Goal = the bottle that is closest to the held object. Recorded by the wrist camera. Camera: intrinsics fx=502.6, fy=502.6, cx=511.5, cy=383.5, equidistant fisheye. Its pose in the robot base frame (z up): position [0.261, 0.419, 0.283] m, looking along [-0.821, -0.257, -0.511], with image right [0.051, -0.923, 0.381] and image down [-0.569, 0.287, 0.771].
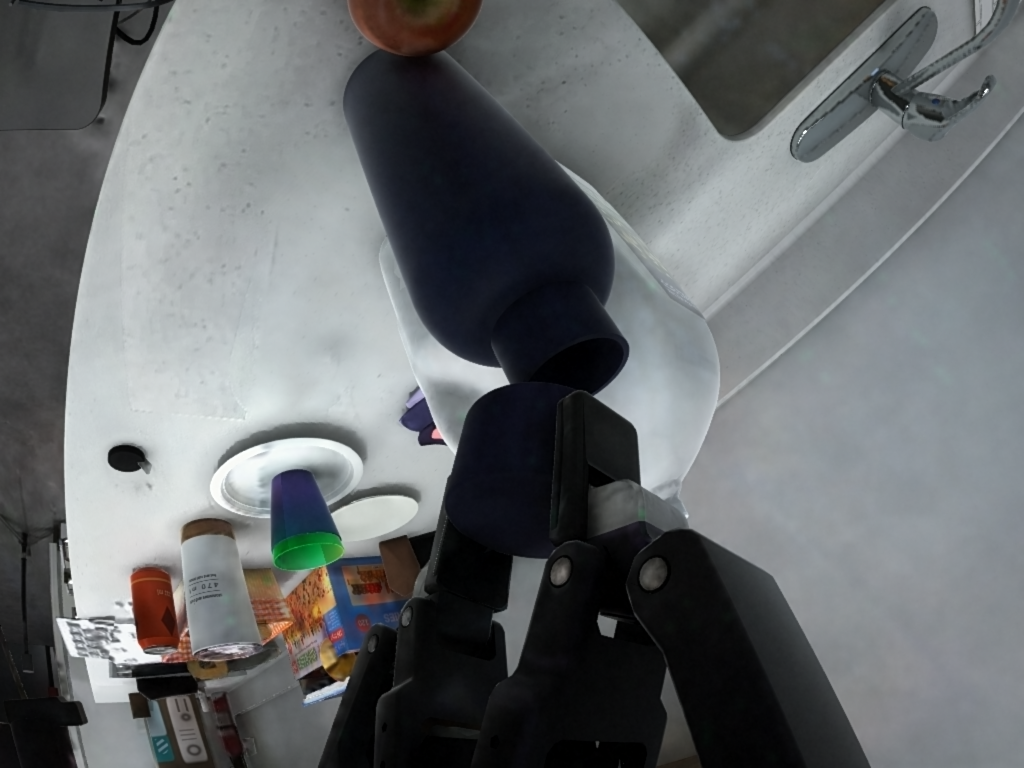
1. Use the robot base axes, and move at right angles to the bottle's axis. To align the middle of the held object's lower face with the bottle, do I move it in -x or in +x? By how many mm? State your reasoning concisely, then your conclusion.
Move right ≈ 16.4 mm, along [0.37, -0.93, 0.00]
Move away from the camera ≈ 4.0 mm, along [-0.93, -0.37, 0.00]
x: 16.4 × 0.37 + 4.0 × -0.93 = 2.3 mm
=> 2.3 mm +x

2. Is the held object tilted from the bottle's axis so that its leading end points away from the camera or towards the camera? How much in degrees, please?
22° away

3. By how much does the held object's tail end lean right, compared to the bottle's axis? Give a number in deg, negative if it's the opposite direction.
-24

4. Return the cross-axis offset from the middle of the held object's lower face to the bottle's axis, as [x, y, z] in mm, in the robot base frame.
[2.3, -16.8, 0.0]

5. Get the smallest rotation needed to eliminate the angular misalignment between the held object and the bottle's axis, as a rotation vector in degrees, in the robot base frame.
[30, -10, 0]
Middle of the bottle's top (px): (575, 376)
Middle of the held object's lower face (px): (541, 435)
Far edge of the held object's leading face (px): (556, 479)
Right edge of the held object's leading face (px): (615, 420)
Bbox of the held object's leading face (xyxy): [464, 379, 618, 479]
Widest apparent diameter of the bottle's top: 124 px
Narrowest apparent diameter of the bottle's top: 59 px
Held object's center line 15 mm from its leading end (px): (535, 480)
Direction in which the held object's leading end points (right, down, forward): [0.13, -0.70, 0.70]
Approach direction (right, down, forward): [-0.38, -0.77, 0.51]
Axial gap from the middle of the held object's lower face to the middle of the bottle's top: 13.3 mm
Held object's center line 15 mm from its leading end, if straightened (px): (564, 482)
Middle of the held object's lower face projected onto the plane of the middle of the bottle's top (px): (522, 397)
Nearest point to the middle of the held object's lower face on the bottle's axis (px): (596, 412)
